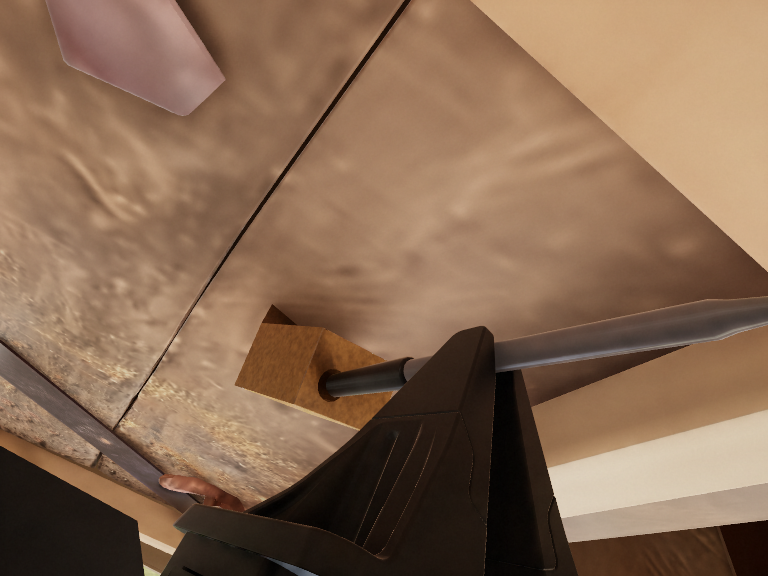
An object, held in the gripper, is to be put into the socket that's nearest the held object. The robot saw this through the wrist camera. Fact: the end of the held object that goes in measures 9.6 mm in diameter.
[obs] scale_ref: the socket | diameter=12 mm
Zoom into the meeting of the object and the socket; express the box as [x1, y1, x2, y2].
[310, 340, 410, 440]
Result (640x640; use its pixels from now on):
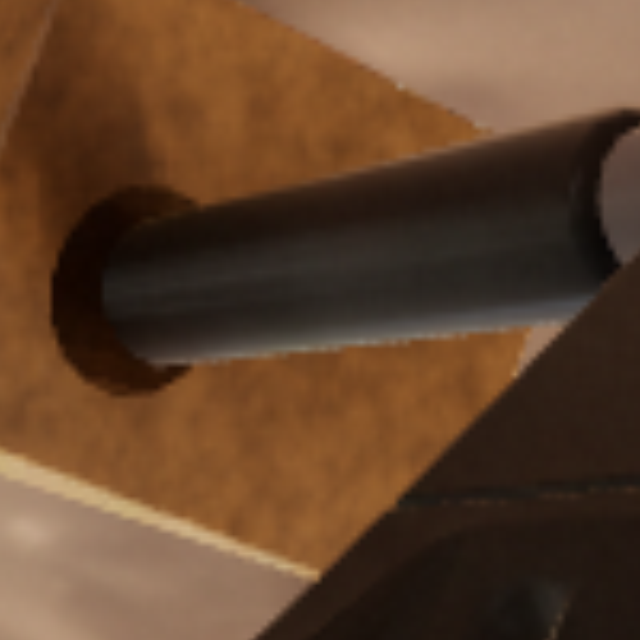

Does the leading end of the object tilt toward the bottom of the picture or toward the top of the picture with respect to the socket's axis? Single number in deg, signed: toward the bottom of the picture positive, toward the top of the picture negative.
12

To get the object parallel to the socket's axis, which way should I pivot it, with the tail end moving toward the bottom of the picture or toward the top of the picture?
Down

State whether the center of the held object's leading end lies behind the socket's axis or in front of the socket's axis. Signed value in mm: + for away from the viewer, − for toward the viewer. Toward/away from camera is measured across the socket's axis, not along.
-0.4
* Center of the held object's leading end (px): (149, 294)
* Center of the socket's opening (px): (140, 289)
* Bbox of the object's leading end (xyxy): [88, 221, 209, 367]
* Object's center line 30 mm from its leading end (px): (478, 237)
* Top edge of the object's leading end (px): (158, 221)
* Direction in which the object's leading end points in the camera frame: [-0.63, 0.24, 0.74]
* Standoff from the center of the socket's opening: 1.6 mm
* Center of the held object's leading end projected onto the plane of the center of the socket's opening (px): (133, 290)
